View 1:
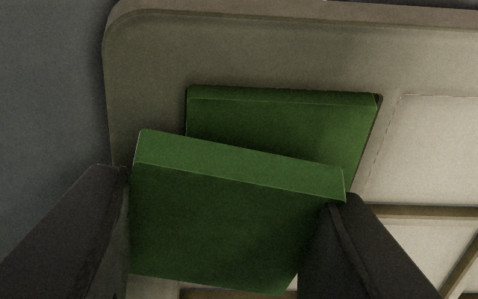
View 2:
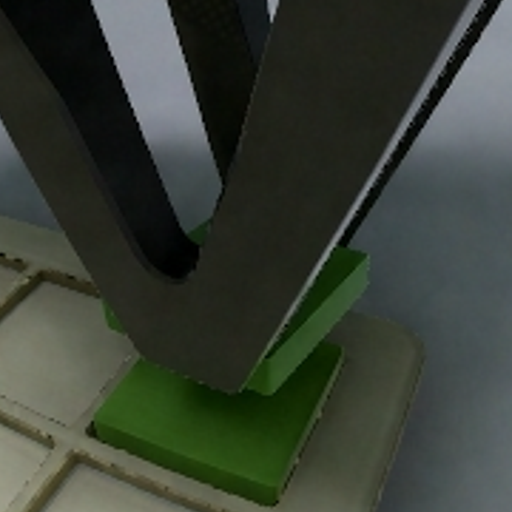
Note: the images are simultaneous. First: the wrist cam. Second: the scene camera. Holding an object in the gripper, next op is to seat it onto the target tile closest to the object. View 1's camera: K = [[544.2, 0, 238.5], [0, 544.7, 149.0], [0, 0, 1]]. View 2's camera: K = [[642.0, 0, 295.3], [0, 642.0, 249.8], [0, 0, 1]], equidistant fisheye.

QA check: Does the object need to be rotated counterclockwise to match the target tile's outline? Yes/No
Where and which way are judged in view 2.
Yes
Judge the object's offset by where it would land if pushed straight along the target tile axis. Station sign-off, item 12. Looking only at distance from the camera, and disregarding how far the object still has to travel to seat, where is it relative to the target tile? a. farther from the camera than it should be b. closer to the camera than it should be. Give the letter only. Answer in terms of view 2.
a
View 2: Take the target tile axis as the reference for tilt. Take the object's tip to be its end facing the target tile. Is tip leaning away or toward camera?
toward
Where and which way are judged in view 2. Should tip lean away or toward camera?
away
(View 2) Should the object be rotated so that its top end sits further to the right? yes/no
yes
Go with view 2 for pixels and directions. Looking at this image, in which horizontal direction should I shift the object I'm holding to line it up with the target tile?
To the left.
